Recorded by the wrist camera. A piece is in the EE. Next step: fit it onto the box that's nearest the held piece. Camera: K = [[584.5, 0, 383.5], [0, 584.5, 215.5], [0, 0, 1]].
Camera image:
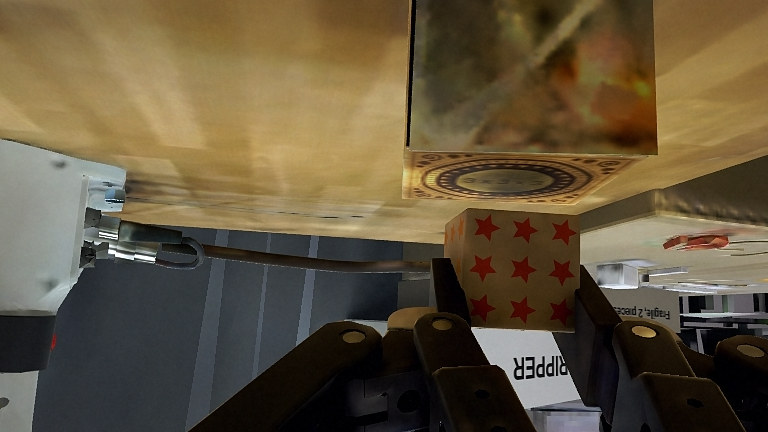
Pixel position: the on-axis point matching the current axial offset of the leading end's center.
(503, 218)

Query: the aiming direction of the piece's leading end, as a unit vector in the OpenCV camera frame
[0.05, -0.99, 0.16]

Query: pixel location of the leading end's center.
(507, 218)

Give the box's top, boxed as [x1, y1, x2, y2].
[401, 147, 652, 205]

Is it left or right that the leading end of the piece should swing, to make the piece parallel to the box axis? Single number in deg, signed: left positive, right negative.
1

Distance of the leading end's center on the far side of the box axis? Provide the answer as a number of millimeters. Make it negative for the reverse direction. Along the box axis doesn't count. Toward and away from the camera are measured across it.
0.8

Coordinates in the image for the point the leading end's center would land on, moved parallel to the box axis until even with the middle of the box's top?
(507, 182)

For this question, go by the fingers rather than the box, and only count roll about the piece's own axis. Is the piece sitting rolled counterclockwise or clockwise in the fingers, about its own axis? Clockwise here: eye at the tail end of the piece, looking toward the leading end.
clockwise

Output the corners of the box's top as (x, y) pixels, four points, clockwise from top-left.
(403, 147), (652, 155), (574, 205), (401, 199)

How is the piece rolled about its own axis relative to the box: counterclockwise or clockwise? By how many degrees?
6° clockwise

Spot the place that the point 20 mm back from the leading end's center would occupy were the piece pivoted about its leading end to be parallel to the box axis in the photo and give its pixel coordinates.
(506, 290)

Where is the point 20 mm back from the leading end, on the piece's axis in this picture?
(505, 290)
